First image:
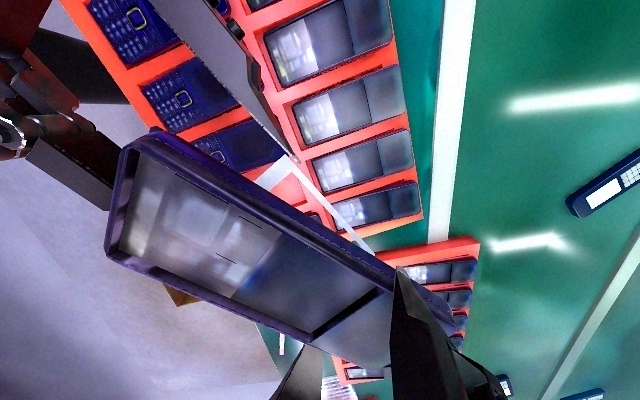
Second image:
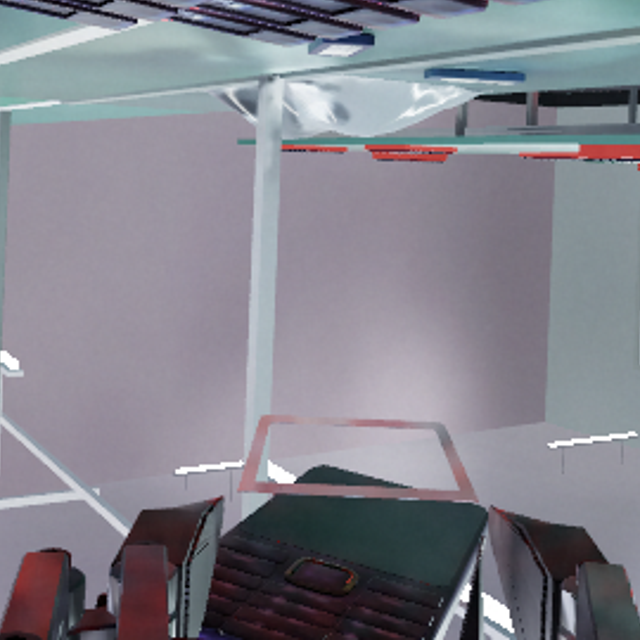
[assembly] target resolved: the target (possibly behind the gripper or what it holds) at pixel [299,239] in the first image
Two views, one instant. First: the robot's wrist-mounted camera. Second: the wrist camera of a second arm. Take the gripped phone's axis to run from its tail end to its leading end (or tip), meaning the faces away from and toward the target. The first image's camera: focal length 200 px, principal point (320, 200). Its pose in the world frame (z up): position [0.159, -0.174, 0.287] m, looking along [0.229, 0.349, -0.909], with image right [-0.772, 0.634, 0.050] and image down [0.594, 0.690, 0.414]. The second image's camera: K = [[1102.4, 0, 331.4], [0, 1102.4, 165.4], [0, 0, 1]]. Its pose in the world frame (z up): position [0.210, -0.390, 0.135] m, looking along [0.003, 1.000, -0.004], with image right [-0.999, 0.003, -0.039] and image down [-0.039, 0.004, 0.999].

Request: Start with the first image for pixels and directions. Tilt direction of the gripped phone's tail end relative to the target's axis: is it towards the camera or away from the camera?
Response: away
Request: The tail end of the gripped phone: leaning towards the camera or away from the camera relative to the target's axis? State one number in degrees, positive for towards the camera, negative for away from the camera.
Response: -6
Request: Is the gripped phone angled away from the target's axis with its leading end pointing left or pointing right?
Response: right
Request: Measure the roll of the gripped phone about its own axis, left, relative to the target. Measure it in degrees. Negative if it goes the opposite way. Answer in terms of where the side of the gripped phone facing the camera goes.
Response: +15
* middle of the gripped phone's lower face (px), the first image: (296, 269)
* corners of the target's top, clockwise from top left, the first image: (209, 220), (285, 153), (377, 255), (309, 299)
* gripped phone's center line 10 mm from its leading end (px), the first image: (292, 290)
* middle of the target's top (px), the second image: (354, 452)
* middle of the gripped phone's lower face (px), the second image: (350, 542)
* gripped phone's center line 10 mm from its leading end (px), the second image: (342, 584)
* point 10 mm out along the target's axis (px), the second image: (353, 494)
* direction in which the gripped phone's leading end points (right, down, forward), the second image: [0.18, -0.98, 0.00]
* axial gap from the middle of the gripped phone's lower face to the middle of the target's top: 21 mm
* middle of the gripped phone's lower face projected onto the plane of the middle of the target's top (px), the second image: (353, 452)
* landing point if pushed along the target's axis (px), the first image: (299, 239)
